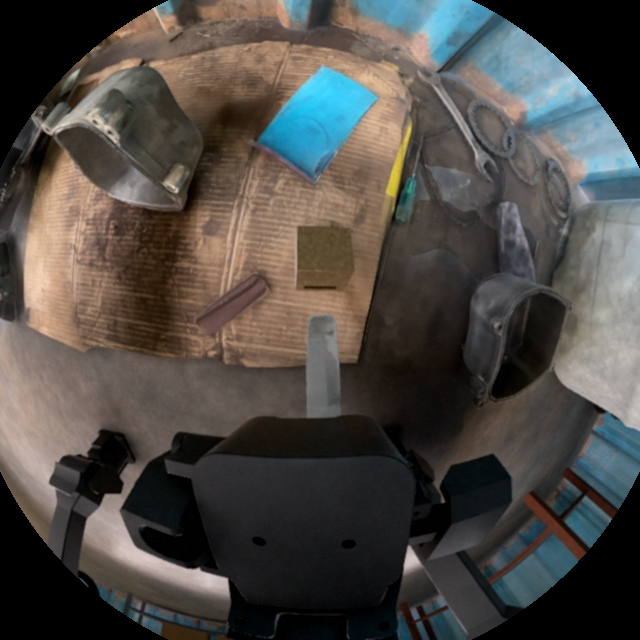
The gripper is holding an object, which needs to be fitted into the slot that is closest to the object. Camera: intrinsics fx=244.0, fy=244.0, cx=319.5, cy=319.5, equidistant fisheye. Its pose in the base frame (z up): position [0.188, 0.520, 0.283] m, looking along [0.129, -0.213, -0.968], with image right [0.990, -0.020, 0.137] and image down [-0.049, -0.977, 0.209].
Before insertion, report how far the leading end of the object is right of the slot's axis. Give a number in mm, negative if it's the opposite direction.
0.3

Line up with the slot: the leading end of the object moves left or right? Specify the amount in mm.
left, 0.3 mm

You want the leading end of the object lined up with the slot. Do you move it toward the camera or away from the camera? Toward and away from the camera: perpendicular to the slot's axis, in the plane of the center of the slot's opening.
away

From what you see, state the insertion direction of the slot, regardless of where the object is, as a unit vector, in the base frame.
[0.05, 0.89, -0.45]

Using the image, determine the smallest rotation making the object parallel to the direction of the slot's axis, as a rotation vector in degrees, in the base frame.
[5, 0, 1]

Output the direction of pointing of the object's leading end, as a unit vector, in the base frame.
[0.07, 0.85, -0.52]

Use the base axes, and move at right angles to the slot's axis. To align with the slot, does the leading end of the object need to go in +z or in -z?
-z

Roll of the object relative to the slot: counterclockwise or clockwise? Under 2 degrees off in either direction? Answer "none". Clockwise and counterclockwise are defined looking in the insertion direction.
counterclockwise

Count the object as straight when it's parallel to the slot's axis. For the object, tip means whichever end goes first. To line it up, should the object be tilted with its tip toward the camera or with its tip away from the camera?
Tilt it 5° with its tip toward the camera.

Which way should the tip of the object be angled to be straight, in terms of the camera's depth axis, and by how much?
Toward the camera, 5°
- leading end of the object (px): (321, 314)
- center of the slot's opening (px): (320, 287)
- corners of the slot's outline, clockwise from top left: (304, 285), (337, 286), (336, 289), (303, 288)
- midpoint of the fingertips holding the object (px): (322, 434)
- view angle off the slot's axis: 68 degrees
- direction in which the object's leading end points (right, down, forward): [-0.02, -0.94, 0.33]

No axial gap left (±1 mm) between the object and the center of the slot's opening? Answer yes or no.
no
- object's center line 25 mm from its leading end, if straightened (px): (323, 344)
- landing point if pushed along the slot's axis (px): (320, 283)
